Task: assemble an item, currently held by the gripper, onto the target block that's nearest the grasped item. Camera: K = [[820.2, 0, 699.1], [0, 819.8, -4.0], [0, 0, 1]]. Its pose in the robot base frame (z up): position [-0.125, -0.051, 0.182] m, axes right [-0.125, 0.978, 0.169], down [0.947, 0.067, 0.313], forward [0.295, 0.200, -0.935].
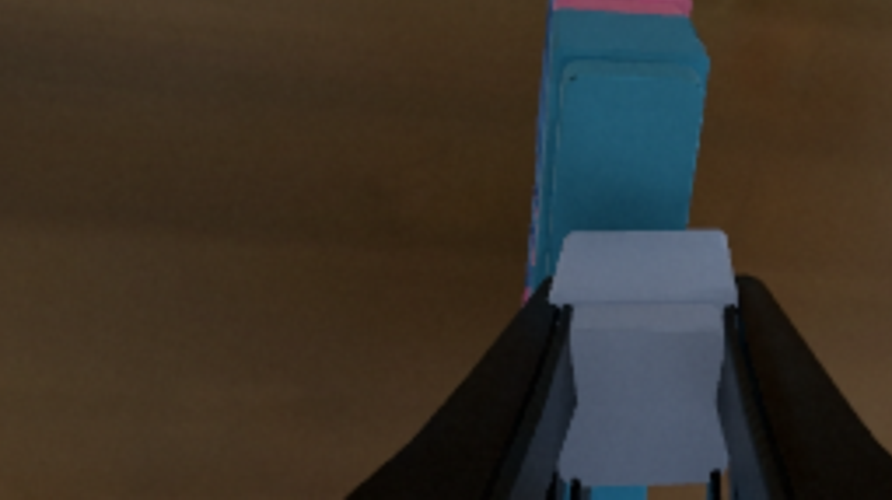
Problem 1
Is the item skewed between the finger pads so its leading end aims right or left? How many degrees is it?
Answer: 0.0 degrees
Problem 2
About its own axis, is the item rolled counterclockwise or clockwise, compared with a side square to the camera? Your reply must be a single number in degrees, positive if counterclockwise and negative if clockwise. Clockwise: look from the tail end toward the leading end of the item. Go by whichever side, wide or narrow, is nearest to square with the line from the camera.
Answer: 1.9
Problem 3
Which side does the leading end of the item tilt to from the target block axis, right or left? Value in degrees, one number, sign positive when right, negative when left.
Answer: 5.6
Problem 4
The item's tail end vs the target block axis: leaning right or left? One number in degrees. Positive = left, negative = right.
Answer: 5.6
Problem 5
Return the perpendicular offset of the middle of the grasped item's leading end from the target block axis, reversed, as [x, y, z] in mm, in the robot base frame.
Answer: [-10.2, -3.6, 0.0]
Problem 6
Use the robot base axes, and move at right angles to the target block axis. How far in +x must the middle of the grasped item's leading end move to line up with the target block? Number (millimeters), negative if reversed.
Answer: -10.2
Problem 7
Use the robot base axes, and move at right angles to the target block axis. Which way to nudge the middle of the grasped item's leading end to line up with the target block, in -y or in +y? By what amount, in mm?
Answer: 3.6 mm -y
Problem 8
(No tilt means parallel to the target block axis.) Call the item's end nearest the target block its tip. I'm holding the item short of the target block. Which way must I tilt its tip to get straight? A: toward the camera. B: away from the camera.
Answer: A
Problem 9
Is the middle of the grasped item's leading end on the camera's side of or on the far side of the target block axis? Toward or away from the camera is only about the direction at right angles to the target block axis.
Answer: Far side
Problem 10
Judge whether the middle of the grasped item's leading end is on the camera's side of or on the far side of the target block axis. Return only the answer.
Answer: Far side
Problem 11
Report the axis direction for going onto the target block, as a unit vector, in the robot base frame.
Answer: [0.00, 0.00, -1.00]
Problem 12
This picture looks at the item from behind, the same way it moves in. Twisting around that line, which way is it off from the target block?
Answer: Counterclockwise.
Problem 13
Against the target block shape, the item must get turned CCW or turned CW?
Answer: CW
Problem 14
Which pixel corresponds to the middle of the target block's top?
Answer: [621, 212]
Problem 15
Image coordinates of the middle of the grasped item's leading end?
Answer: [646, 305]
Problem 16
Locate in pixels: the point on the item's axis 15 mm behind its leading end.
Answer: [643, 375]
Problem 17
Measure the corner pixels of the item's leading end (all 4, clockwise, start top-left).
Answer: [564, 231], [725, 228], [724, 377], [567, 380]
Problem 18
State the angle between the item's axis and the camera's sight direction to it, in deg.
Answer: 28.3
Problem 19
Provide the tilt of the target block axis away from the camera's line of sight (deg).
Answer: 33.3
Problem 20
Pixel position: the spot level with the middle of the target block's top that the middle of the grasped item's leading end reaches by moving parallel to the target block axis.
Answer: [641, 280]
